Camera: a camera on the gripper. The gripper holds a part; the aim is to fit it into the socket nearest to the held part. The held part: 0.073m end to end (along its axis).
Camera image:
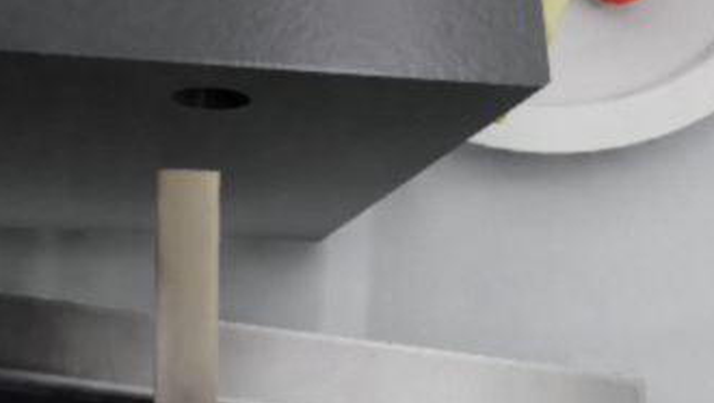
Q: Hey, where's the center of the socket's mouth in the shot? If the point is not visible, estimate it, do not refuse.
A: x=211, y=98
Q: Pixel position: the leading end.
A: x=187, y=171
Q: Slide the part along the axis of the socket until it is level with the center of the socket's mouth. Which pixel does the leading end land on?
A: x=188, y=106
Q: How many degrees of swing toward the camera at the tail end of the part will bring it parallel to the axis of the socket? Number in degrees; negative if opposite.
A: 14
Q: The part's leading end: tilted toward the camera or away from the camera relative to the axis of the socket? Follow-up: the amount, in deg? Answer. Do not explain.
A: toward, 14 deg
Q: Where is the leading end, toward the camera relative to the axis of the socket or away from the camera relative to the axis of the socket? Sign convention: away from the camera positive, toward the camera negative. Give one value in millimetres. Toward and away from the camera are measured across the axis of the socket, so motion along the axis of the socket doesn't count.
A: 2.7
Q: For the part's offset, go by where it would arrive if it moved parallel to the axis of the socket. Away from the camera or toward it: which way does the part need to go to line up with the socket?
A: toward
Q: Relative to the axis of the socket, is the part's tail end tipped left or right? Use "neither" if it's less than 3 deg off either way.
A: neither
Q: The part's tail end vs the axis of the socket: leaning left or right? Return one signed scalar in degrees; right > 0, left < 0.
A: 0
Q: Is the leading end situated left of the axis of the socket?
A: yes
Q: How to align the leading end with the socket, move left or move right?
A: right
